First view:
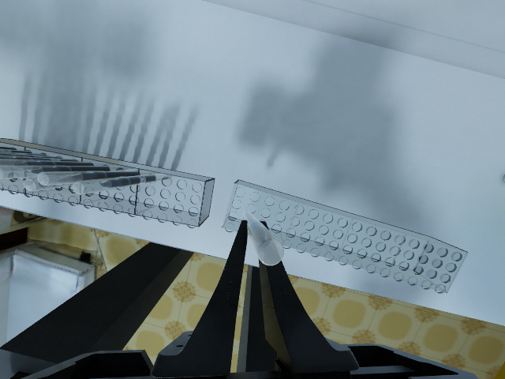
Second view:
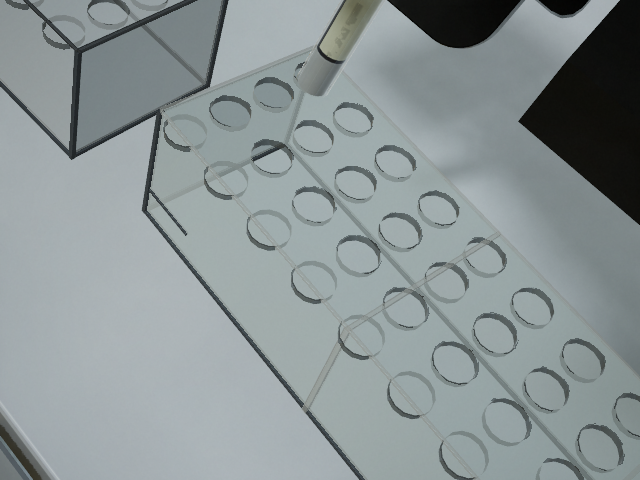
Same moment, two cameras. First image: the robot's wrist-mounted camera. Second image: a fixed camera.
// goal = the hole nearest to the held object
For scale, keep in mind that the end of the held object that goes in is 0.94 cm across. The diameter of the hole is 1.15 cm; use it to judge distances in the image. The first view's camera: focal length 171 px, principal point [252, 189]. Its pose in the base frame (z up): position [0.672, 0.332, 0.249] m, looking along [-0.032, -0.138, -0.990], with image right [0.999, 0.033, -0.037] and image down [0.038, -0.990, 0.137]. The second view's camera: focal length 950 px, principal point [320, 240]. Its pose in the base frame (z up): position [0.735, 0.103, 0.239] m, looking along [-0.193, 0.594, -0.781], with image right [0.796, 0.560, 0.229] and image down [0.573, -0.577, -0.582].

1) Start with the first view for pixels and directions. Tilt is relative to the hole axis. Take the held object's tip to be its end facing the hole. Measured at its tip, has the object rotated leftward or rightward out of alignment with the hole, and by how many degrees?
Leftward, 8°

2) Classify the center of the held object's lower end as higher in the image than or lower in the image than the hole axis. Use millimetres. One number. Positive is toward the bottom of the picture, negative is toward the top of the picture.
2

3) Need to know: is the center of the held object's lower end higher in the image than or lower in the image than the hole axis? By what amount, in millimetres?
Lower, 2 mm

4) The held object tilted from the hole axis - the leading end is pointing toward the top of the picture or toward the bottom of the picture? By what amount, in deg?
Down, 10°

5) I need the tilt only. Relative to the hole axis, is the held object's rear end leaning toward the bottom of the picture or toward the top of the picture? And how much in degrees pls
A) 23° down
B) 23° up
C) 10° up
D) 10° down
C
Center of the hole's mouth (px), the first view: [251, 208]
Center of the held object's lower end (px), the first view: [246, 214]
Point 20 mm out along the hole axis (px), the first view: [250, 213]
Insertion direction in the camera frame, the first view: [0.04, -0.14, 0.99]
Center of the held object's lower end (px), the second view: [312, 85]
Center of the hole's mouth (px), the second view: [313, 136]
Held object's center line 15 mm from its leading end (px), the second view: [336, 43]
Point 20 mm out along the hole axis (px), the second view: [330, 86]
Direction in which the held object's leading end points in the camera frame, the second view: [-0.43, 0.60, 0.67]
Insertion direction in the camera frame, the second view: [-0.23, 0.58, 0.78]
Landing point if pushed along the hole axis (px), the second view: [297, 132]
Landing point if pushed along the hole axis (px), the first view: [247, 210]
